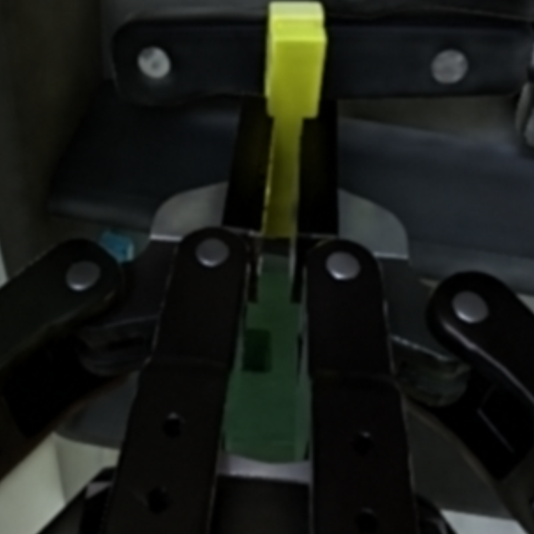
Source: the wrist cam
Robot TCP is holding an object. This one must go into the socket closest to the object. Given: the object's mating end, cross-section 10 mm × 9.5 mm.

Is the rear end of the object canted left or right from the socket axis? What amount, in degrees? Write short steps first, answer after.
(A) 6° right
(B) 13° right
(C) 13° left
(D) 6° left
Leading end at (280, 222)
50 mm back along its center line: (296, 51)
If it were straight, that would be at (326, 47)
The difference has a component of 27.6 px left
At about 5.38 px/mm, that's 27.6 / 5.38 = 5.1 mm
Its rear end leans asin(5.1 / 50) = 6° that way, so its leading end points right
So: D

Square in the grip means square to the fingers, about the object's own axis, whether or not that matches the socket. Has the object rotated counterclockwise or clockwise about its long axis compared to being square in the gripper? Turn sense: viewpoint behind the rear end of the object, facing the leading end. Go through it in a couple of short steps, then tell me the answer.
Across its leading end, its midline runs from (261, 222) to (300, 221)
Square in the fingers, that would run from (261, 220) to (300, 223)
So it's rolled about 8° counterclockwise
So: counterclockwise

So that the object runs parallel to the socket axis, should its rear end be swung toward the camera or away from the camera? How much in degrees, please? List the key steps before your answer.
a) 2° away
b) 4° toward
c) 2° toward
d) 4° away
Leading end at (280, 222)
50 mm back along its center line: (296, 51)
If it were straight, that would be at (326, 47)
The difference has a component of 9.8 px toward the camera
At about 3.02 px/mm, that's 9.8 / 3.02 = 3.2 mm
Its rear end leans asin(3.2 / 50) = 4° that way, so its leading end points away from the camera
So: d

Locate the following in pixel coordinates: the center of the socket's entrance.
(247, 349)

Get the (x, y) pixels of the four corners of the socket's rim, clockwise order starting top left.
(225, 326), (271, 330), (271, 373), (223, 369)

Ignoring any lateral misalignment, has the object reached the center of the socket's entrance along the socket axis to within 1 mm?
no

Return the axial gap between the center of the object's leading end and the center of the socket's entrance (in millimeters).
59.0

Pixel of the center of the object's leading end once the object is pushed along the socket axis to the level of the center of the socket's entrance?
(247, 350)
